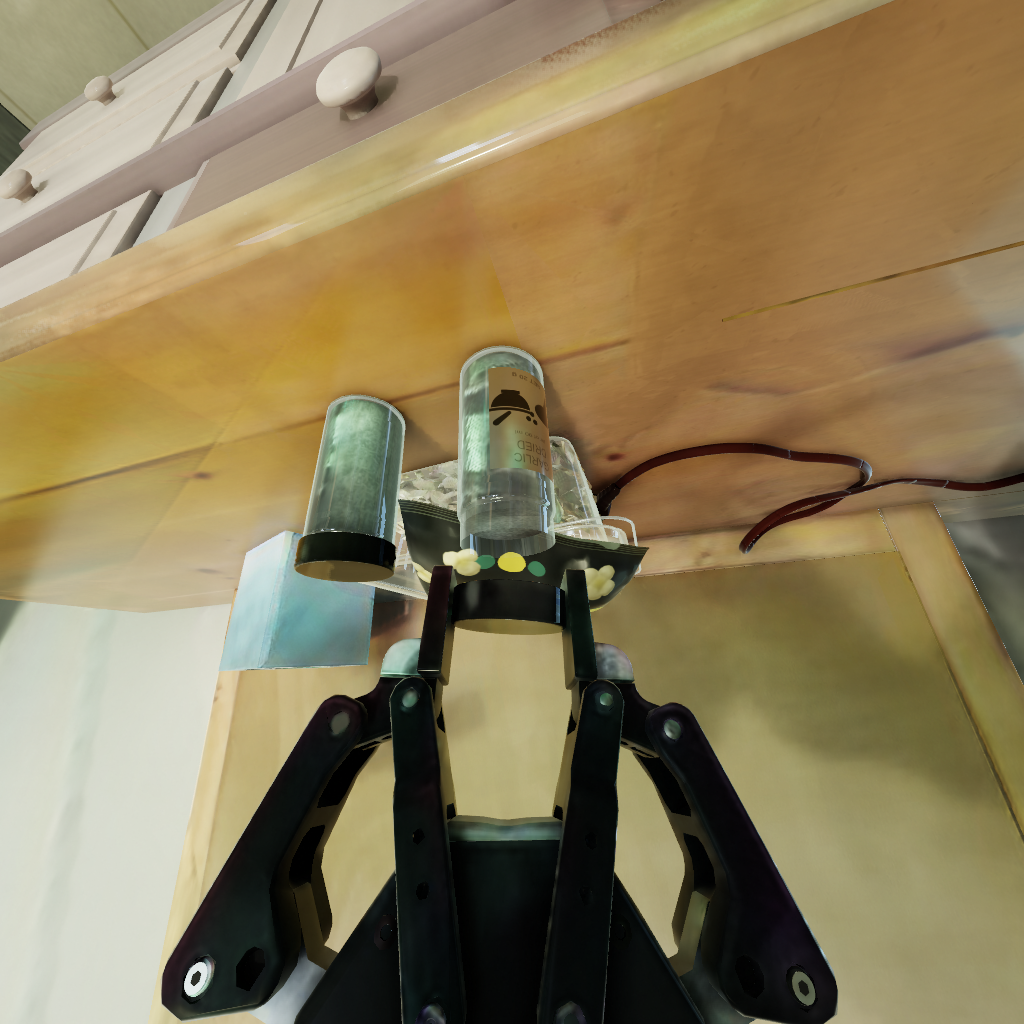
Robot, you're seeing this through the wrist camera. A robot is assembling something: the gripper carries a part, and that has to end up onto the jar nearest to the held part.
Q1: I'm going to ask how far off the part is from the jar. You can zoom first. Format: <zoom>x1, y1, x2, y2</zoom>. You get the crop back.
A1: <zoom>440, 460, 630, 650</zoom>
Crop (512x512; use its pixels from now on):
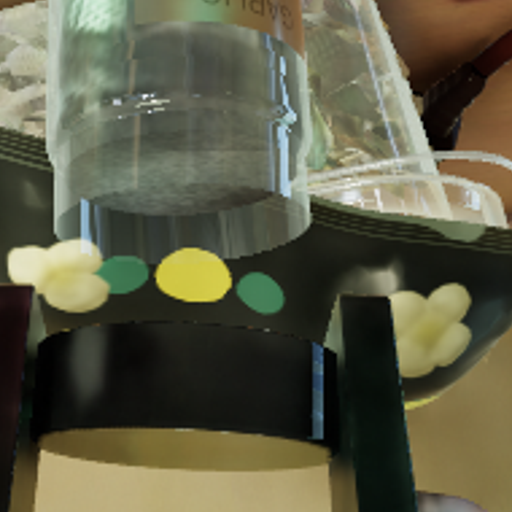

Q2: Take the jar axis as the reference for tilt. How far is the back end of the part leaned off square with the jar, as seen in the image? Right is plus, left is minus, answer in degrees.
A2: -4.9°

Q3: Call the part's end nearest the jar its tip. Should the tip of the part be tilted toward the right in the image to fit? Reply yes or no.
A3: no

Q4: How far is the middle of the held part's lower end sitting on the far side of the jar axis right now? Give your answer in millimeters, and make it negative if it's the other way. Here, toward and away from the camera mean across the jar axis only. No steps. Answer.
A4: 1

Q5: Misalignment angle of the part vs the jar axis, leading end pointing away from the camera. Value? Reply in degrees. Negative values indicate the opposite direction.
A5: 2.0

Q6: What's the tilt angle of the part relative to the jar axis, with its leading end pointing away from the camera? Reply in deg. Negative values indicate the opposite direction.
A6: 2.0

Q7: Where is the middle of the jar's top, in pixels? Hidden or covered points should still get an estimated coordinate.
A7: (180, 177)

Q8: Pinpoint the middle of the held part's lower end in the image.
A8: (189, 359)

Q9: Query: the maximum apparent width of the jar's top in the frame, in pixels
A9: 235 px

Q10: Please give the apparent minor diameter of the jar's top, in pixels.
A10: 84 px

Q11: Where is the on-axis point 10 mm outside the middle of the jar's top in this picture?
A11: (183, 238)

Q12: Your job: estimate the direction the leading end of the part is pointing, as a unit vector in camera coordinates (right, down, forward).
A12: [0.05, -0.90, 0.42]

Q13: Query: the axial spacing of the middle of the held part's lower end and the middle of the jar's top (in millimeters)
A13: 28 mm

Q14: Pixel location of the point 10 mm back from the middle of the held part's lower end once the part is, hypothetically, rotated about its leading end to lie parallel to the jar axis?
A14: (191, 430)

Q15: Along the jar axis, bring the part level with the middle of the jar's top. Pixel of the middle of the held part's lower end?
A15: (182, 178)

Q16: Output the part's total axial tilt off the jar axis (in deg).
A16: 5.3°
